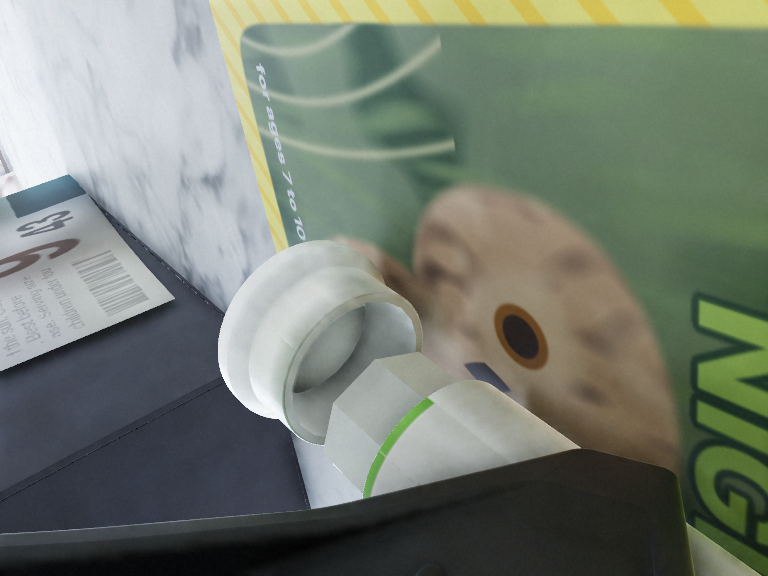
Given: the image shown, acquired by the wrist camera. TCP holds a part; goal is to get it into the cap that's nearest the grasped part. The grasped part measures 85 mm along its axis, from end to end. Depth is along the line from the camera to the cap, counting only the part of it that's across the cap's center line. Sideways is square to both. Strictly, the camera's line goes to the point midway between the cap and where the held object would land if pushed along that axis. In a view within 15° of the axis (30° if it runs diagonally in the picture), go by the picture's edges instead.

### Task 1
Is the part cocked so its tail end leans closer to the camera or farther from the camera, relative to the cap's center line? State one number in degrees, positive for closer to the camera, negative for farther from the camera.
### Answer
0
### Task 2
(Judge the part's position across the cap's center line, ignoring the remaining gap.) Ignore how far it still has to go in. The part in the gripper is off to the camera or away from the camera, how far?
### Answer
Away from the camera, 4.9 mm.
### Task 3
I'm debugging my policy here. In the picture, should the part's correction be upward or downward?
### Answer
Upward
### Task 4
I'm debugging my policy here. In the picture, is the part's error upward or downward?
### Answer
Downward
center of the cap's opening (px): [357, 371]
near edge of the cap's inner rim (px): [315, 336]
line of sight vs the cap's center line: 49°
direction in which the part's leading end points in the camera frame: [-0.60, -0.41, 0.69]
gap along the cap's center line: 6.0 mm
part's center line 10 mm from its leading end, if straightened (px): [422, 447]
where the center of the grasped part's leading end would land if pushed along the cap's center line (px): [361, 396]
